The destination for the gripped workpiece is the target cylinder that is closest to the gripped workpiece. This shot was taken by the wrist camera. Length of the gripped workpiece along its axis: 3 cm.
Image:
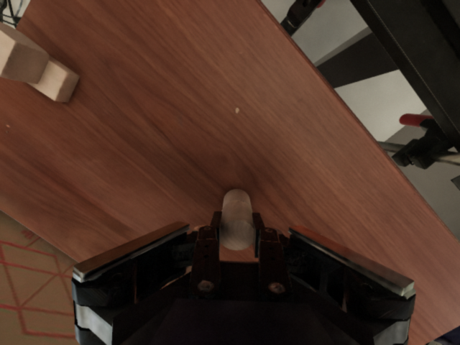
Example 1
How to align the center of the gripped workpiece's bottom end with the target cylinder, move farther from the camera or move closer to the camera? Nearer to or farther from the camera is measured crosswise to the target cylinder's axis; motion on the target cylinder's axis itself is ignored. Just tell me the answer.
farther
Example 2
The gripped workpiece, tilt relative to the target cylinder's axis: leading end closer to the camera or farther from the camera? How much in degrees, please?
closer, 3 deg
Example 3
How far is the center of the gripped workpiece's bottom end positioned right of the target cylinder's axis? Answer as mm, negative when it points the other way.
0
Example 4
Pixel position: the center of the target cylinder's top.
(237, 214)
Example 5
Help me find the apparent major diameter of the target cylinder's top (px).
31 px
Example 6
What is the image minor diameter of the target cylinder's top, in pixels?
27 px
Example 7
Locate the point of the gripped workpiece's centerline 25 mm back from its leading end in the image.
(237, 231)
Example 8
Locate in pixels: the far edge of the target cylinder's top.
(237, 227)
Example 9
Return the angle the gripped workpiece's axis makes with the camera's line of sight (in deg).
32 deg
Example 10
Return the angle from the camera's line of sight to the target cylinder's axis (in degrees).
29 deg
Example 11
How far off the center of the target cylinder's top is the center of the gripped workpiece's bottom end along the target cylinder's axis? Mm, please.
4 mm
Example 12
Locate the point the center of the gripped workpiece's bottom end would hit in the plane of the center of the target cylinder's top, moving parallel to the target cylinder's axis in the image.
(236, 211)
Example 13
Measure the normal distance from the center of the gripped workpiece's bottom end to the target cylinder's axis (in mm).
3 mm
